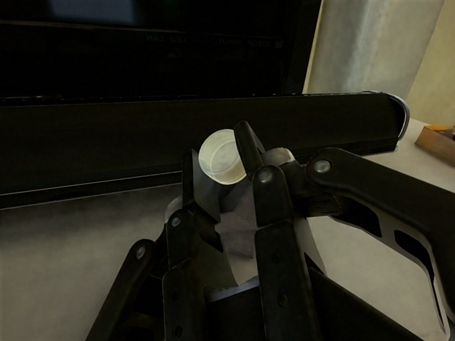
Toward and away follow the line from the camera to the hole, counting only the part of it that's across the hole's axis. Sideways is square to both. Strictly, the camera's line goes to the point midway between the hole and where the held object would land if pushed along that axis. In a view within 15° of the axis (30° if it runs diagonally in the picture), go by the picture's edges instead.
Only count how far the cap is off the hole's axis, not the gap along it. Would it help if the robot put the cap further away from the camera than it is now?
Yes
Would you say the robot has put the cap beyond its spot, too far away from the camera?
No
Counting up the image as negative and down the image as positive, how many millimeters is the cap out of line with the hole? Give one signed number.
-12.2 mm
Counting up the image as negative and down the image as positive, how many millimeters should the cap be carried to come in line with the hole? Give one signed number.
+12.2 mm
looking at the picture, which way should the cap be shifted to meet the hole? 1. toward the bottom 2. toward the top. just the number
1
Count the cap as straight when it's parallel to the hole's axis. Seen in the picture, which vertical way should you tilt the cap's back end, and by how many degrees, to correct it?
Up, 4°
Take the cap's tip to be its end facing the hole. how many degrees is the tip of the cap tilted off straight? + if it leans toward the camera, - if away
-9°
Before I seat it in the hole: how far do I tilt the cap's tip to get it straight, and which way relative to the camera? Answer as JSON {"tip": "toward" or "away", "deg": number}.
{"tip": "toward", "deg": 9}
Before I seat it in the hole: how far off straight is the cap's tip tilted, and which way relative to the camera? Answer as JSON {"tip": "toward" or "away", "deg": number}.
{"tip": "away", "deg": 9}
